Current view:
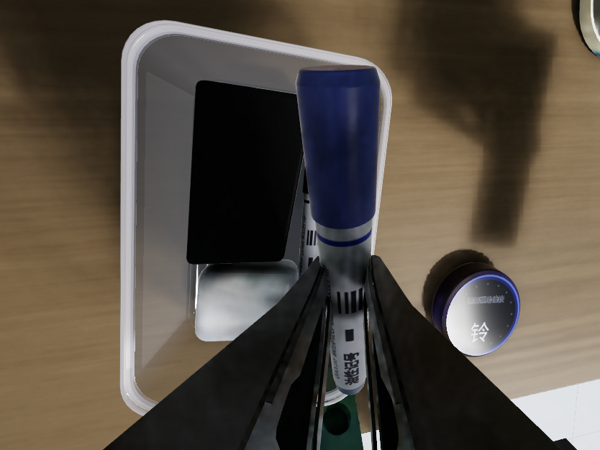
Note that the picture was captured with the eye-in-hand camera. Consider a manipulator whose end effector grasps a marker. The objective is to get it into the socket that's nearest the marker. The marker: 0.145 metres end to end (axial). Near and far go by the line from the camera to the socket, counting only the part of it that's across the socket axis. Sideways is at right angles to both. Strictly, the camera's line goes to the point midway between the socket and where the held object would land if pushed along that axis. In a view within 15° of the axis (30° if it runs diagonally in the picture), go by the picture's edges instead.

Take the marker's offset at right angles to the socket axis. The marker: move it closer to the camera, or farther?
Closer

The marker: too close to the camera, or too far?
Too far

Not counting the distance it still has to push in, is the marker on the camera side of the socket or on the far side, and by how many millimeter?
On the far side, 2.3 mm.

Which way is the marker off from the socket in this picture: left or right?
left

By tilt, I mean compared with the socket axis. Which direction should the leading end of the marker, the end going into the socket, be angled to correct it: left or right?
left

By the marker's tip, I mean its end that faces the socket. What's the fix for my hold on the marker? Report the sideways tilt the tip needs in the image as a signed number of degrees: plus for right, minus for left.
-12°

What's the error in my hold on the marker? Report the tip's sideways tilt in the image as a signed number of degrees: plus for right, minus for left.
12°
